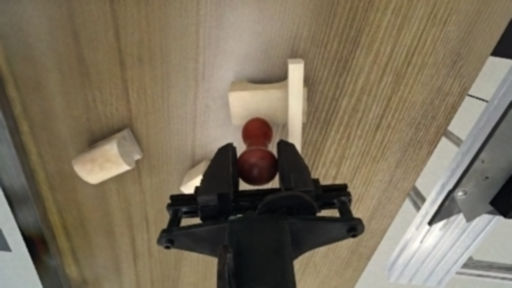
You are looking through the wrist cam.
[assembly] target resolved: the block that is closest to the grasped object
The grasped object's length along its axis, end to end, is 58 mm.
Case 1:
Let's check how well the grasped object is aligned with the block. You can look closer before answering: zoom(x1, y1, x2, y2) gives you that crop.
zoom(200, 60, 340, 200)
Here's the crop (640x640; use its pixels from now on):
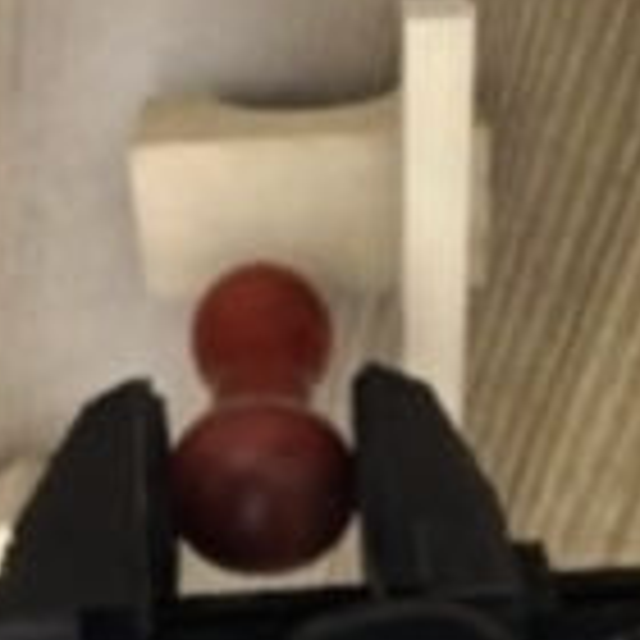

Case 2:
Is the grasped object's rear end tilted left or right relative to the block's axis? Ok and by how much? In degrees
1° right

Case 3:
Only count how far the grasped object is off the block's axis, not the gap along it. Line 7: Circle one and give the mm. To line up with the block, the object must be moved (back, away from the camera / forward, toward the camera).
Forward, toward the camera, 16.0 mm

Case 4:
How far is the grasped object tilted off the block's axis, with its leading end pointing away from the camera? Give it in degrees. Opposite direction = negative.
-4

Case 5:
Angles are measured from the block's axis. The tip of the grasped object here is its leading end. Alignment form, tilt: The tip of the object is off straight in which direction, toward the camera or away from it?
The tip is off straight by 4° toward the camera.

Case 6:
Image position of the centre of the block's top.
(265, 221)

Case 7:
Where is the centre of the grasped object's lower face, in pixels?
(262, 316)

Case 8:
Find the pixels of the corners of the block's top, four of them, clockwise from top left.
(125, 146), (395, 130), (397, 292), (146, 305)

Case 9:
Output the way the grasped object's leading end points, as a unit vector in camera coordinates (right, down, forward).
[0.01, -0.56, 0.83]

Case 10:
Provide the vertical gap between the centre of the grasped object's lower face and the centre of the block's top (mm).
4.6

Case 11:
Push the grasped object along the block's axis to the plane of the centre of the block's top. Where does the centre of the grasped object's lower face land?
(262, 305)

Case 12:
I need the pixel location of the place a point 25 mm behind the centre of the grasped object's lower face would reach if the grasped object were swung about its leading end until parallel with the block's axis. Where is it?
(259, 388)
